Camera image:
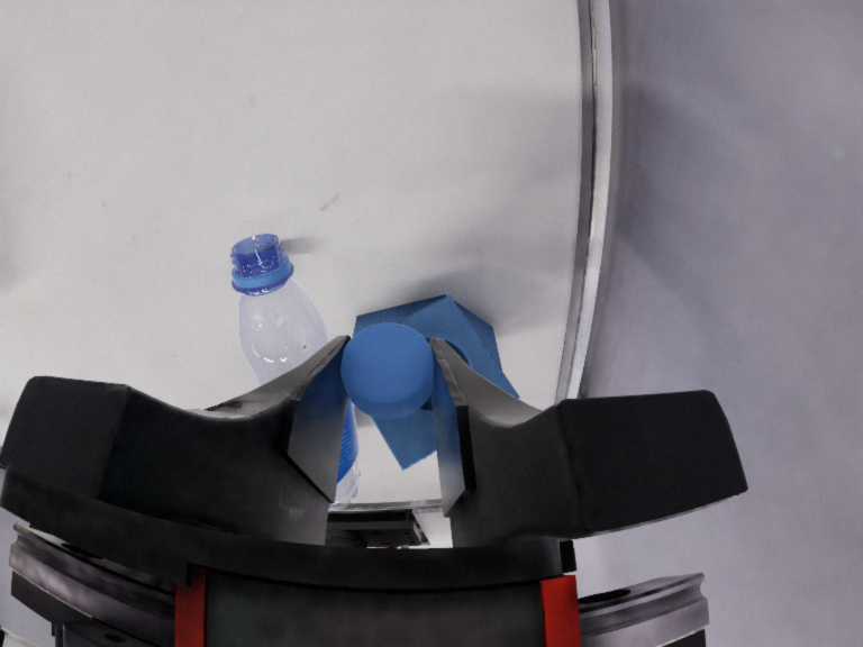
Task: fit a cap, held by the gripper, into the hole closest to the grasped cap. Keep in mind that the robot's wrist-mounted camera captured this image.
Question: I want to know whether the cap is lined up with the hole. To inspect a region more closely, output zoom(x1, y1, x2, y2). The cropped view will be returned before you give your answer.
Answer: zoom(250, 220, 520, 490)
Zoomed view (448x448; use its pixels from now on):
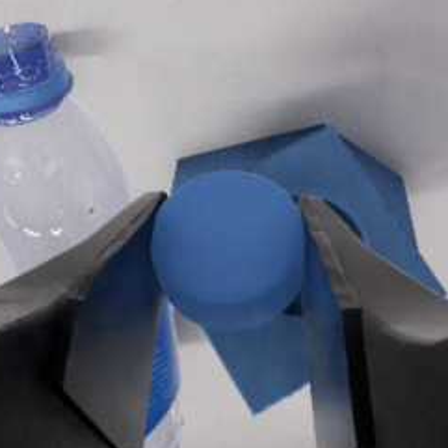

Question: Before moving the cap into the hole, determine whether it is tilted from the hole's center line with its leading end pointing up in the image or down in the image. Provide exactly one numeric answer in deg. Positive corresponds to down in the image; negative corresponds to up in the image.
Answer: 13.3

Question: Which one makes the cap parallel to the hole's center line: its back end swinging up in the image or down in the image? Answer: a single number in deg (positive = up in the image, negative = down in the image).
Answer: -13.3

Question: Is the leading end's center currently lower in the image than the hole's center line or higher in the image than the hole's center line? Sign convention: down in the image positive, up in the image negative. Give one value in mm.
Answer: 11

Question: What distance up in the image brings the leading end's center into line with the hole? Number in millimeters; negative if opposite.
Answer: 11

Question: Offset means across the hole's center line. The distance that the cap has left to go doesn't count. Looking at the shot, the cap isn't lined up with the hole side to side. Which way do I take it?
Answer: Right

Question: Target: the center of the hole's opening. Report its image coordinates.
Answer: (302, 249)

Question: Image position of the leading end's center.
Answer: (231, 261)

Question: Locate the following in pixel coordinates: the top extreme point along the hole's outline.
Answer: (302, 186)

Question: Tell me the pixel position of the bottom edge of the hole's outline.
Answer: (302, 316)

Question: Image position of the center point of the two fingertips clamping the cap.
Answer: (230, 185)

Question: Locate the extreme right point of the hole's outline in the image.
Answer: (369, 249)

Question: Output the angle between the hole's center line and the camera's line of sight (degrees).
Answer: 14.6 degrees

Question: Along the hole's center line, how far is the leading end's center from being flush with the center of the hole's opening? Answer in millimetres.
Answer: Hard to tell from nearly end-on: about 18 to 36 mm. A look from the side would help.

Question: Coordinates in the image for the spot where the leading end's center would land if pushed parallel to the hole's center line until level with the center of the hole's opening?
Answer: (242, 290)

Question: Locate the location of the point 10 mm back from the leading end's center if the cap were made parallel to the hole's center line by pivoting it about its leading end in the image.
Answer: (227, 249)

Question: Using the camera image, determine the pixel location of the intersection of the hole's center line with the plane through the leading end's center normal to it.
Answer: (305, 211)
